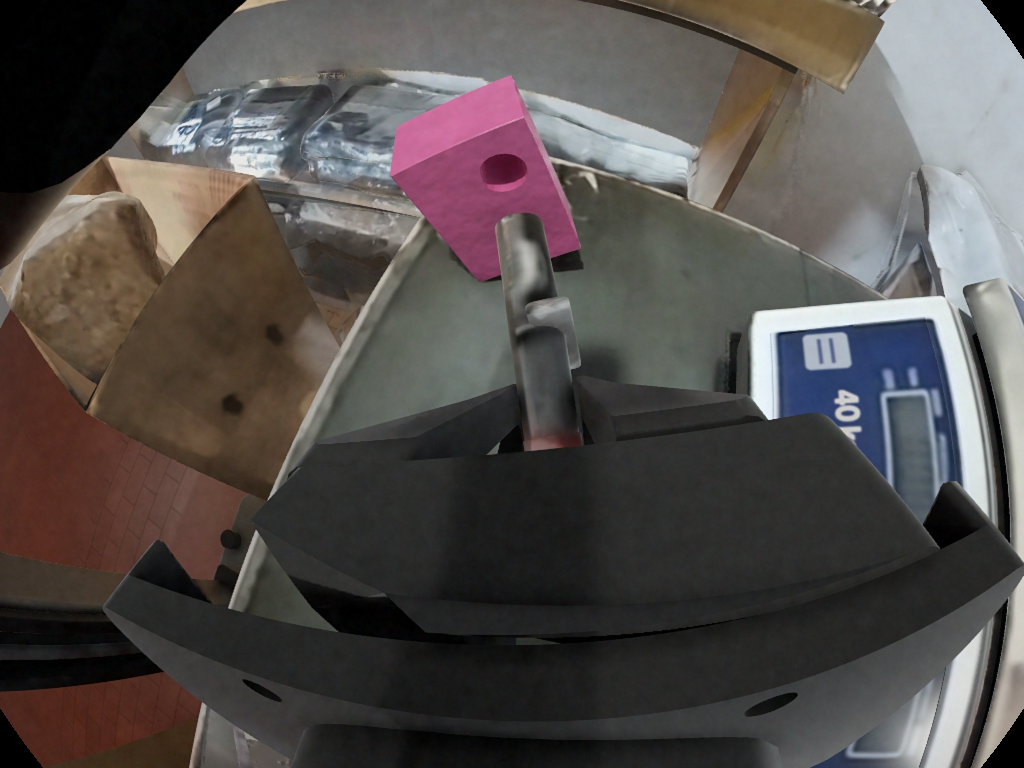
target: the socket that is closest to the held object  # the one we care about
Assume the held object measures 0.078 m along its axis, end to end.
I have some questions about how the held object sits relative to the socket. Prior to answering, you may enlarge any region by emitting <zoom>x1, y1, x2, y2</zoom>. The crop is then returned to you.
<zoom>330, 50, 710, 430</zoom>
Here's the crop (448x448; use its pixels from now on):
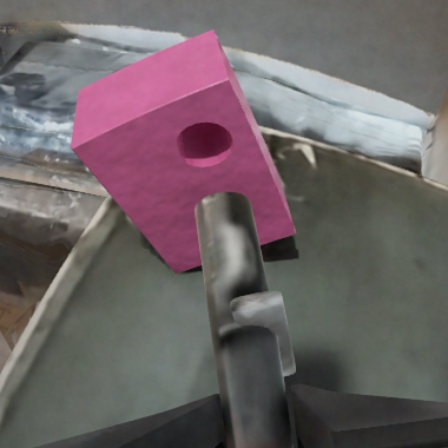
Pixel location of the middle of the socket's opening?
(204, 145)
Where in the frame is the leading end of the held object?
(222, 207)
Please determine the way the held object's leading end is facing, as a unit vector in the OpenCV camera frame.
[-0.13, -0.96, 0.24]
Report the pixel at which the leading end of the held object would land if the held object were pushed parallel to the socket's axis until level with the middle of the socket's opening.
(210, 145)
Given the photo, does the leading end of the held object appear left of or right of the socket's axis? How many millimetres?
2.1 mm right
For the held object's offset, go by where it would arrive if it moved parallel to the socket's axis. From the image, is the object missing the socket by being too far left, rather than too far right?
No
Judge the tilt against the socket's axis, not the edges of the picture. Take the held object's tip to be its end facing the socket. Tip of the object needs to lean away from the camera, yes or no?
Yes
